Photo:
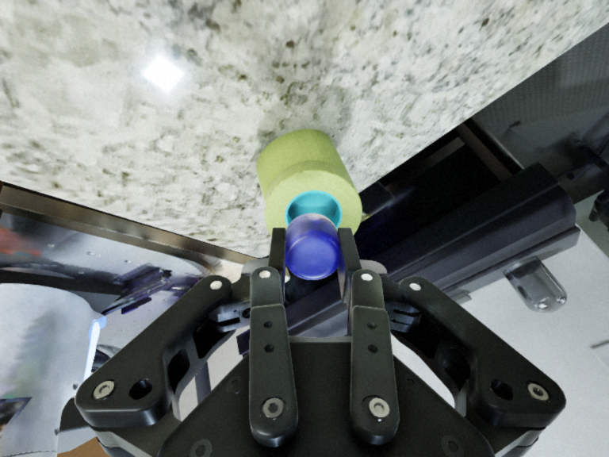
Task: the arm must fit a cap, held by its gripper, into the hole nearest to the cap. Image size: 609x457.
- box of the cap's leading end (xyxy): [284, 212, 337, 259]

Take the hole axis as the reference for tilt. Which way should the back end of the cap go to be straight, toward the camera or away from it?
Away from the camera, by 6°.

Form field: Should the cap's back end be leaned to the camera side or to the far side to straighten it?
The back end should be leaned 6° to the far side.
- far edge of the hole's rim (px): [316, 238]
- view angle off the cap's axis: 28°
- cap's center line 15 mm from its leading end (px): [312, 250]

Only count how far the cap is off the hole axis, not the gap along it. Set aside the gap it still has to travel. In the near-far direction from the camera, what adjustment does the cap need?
Move it farther from the camera.

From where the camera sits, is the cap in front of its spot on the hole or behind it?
in front
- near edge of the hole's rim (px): [310, 192]

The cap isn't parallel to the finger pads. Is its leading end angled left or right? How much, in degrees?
1° left
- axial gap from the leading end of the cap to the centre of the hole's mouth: 29.0 mm
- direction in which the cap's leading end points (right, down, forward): [-0.03, -0.44, 0.90]
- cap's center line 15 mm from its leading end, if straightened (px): [313, 252]
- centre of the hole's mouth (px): [313, 216]
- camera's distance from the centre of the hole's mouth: 20.4 cm
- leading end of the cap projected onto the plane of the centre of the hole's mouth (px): [308, 212]
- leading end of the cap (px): [311, 237]
